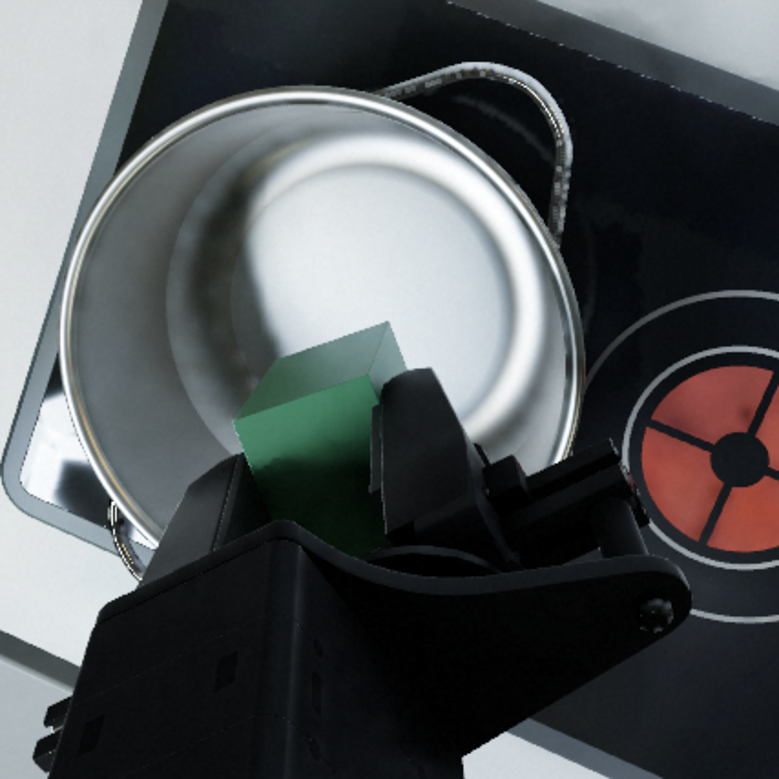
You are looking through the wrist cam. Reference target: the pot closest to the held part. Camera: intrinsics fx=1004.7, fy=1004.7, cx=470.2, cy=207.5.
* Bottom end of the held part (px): x=364, y=422
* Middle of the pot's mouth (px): x=310, y=360
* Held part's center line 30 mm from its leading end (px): x=343, y=481
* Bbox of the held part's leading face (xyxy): [274, 320, 451, 521]
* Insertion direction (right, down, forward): [0.15, -0.12, 0.98]
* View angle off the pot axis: 23.6°
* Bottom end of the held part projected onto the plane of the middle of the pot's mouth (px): x=373, y=410
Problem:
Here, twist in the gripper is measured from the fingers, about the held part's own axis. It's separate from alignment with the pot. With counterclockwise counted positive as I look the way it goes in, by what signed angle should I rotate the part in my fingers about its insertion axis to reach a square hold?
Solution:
7.6°
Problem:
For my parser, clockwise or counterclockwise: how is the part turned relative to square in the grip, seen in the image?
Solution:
clockwise
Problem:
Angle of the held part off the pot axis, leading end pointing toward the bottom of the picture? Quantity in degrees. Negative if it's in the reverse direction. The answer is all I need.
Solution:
-1.3
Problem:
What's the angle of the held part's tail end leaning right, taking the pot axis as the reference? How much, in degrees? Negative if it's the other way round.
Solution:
7.5
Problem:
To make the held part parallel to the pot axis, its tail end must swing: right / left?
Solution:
Left
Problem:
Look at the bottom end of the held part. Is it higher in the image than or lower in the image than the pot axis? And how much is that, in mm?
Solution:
Lower, 10.9 mm
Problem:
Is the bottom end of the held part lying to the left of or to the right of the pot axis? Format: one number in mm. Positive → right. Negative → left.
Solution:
14.2
